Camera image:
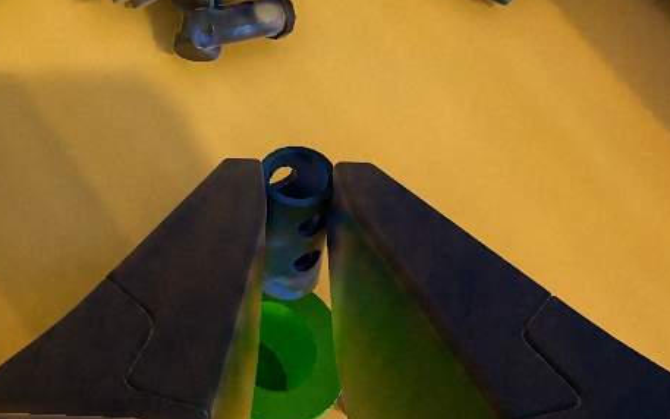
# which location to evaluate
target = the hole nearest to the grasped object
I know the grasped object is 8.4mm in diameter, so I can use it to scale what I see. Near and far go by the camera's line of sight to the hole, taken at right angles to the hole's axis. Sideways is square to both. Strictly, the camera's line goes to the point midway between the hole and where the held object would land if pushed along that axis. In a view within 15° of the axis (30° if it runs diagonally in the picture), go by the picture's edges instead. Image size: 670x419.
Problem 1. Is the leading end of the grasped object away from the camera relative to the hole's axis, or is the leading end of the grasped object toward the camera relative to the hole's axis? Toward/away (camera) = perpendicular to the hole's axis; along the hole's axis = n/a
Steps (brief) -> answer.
Leading end at (285, 271), hole at (272, 345)
Gap along the axis ≈ 2.5 mm
Pushed straight in, it lands at (279, 280)
Its miss has a component of 55.2 px away from the camera
Scale that way ≈ 7.2 px/mm
Offset = 55.2 / 7.2 = 7.7 mm
Answer: away
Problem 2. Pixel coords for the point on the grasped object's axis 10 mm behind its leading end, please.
(292, 220)
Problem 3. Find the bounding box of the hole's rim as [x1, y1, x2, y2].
[227, 301, 316, 391]
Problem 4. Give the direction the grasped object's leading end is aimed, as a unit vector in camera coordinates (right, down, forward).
[-0.01, 0.70, 0.72]
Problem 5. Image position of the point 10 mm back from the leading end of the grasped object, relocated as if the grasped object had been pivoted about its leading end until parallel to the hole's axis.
(314, 232)
